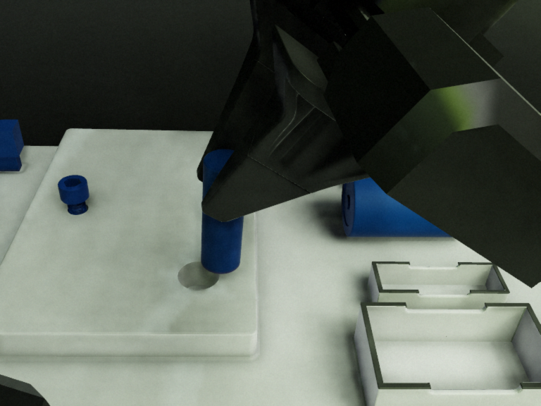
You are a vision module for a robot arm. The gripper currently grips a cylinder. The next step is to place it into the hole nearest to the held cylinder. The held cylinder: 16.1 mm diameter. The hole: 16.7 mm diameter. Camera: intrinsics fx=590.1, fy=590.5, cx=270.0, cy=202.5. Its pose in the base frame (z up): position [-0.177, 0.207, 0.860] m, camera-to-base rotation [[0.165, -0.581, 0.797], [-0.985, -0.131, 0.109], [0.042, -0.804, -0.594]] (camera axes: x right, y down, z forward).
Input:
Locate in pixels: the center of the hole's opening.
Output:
x=198, y=274
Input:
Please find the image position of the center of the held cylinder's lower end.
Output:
x=220, y=261
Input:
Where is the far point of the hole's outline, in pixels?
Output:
x=198, y=261
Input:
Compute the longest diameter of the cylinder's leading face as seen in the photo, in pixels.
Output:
39
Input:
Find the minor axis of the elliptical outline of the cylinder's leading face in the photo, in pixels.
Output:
27
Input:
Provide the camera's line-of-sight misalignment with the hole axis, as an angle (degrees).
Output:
47
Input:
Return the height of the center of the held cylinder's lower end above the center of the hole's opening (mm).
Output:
4
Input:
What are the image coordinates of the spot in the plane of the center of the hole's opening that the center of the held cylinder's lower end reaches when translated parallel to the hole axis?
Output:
x=220, y=269
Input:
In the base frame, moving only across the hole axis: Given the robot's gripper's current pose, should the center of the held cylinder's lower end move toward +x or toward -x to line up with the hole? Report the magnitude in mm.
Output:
5 mm -x
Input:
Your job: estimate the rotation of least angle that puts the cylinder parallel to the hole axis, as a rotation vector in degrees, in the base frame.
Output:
[-3, 0, 0]
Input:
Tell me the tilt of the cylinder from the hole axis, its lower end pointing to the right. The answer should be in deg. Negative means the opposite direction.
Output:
-3
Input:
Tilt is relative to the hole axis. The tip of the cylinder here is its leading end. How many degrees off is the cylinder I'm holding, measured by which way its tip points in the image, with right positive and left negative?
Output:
-3°
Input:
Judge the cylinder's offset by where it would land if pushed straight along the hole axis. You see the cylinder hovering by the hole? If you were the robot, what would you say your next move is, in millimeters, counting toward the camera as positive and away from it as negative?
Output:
+3 mm
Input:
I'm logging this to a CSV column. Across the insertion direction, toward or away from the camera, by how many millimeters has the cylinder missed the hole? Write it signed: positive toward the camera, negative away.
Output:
-3
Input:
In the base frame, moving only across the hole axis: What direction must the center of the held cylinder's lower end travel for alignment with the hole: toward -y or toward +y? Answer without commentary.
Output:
+y
